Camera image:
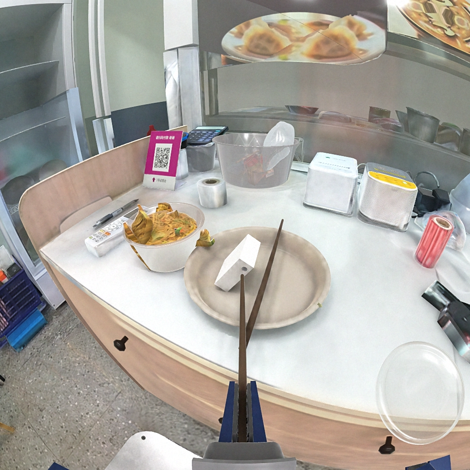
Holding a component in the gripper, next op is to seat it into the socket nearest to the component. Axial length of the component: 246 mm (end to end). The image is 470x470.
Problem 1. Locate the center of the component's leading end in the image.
[242, 274]
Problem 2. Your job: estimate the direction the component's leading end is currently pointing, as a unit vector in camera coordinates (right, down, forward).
[0.02, -0.56, 0.83]
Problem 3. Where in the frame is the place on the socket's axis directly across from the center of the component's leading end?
[242, 276]
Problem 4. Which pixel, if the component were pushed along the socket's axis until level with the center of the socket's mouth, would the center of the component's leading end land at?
[244, 267]
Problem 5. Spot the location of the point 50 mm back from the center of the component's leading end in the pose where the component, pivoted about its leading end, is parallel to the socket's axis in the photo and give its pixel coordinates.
[230, 309]
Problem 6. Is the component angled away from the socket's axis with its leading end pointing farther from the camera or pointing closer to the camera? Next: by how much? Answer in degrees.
farther, 3°
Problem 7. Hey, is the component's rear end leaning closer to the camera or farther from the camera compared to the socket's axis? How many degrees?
closer, 3°
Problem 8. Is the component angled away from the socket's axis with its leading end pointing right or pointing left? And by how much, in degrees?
left, 13°
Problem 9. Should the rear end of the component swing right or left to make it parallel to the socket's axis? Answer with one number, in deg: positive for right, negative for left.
-13
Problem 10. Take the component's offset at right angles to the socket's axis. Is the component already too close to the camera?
Yes
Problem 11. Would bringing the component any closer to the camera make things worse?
Yes
